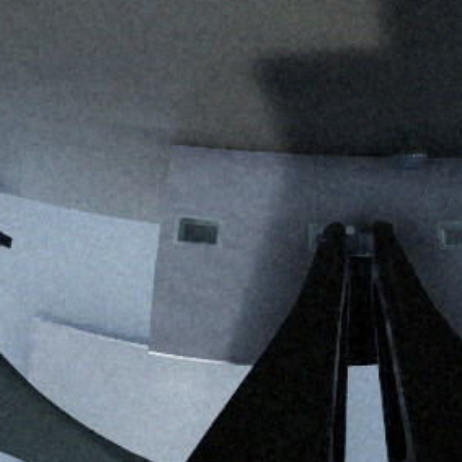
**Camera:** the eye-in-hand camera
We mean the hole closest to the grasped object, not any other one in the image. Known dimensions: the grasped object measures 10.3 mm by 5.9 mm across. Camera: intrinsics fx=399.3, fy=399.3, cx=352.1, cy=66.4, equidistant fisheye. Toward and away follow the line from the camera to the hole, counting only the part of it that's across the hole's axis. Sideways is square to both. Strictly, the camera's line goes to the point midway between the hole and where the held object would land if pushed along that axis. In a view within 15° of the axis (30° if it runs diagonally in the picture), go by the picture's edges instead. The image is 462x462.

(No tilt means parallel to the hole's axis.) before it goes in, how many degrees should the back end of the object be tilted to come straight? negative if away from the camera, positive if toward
-16.1°
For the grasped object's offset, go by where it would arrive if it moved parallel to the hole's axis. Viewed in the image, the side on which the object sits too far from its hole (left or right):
Right
